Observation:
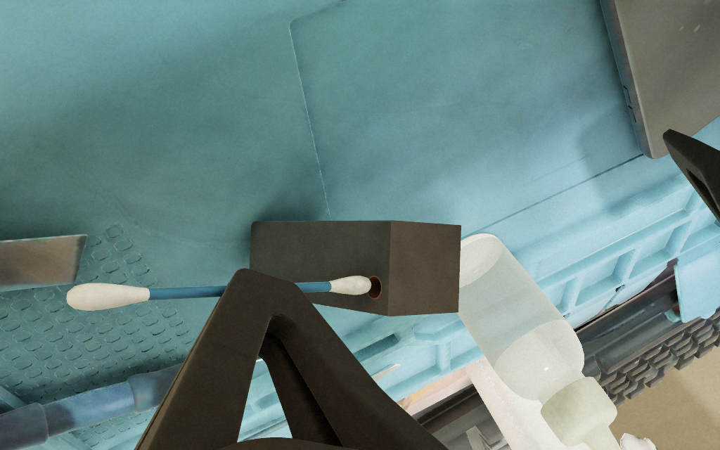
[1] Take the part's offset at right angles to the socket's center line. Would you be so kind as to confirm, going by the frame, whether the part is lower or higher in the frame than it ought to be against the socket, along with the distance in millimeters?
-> Higher, 0.7 mm
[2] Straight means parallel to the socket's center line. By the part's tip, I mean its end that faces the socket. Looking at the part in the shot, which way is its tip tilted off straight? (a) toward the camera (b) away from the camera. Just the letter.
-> b
